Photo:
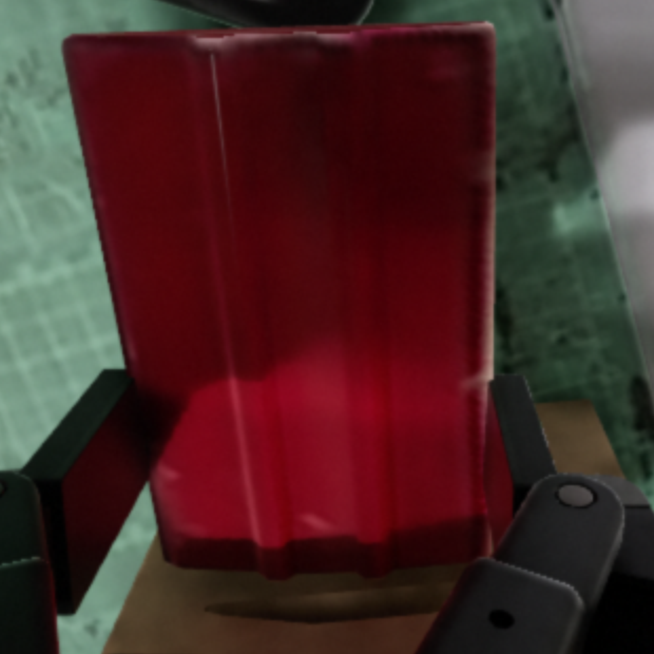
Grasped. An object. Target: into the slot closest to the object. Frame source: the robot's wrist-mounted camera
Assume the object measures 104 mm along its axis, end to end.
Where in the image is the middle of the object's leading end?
[327, 570]

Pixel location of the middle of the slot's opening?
[373, 603]

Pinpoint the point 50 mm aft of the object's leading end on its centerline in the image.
[305, 351]

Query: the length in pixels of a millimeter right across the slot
5.4

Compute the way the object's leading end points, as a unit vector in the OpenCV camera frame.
[0.03, 0.91, 0.41]

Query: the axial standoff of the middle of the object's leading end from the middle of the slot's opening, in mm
4 mm

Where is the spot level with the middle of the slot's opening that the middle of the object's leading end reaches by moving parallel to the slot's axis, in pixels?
[329, 588]

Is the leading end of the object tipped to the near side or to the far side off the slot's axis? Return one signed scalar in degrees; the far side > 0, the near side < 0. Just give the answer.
+12

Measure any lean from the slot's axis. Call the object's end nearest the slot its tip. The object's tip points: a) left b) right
a

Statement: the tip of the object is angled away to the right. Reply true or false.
false

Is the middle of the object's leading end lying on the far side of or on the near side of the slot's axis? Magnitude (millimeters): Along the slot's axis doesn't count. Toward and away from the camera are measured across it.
Far side, 6 mm
